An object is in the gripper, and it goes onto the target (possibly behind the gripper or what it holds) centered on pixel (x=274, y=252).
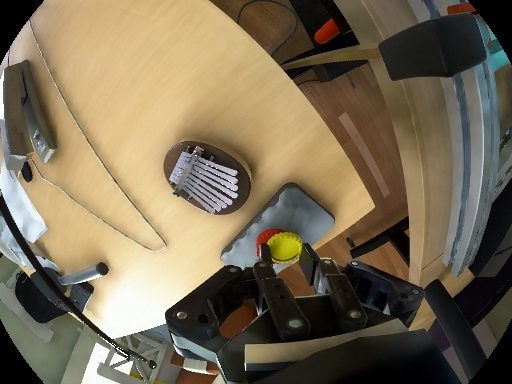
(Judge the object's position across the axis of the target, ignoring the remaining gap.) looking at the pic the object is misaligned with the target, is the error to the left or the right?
to the right
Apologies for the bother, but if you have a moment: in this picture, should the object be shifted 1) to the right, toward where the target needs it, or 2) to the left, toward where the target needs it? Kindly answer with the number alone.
2
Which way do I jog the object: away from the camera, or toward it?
away
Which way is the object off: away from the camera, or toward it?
toward
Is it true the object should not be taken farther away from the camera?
No
